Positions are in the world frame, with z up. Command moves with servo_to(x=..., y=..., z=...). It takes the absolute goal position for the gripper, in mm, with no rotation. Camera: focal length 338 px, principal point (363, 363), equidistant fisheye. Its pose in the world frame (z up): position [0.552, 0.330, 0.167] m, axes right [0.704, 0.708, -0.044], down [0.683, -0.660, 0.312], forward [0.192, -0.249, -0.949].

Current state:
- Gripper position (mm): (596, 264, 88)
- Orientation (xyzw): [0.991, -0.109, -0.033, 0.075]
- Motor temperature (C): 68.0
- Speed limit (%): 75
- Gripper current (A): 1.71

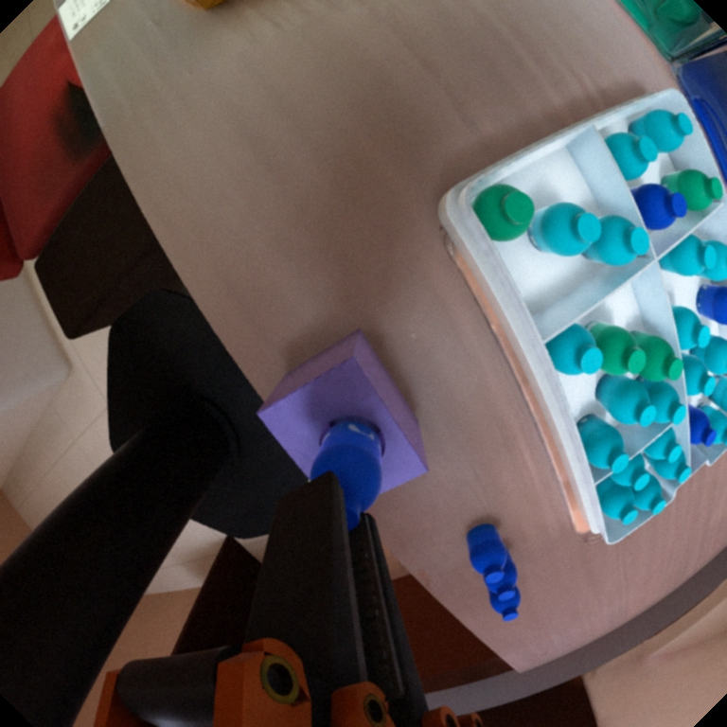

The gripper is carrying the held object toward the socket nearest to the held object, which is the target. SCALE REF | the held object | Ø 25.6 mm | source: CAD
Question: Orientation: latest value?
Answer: [0.991, -0.109, -0.033, 0.075]
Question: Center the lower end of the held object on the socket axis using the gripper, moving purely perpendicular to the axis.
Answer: servo_to(x=596, y=264, z=88)
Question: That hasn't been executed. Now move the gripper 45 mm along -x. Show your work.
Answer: Now at (596, 264, 88)
Move by (-45, 0, 0)
x: 596 - 45 = 551
y: 264 + 0 = 264
z: 88 + 0 = 88
Answer: servo_to(x=551, y=264, z=88)
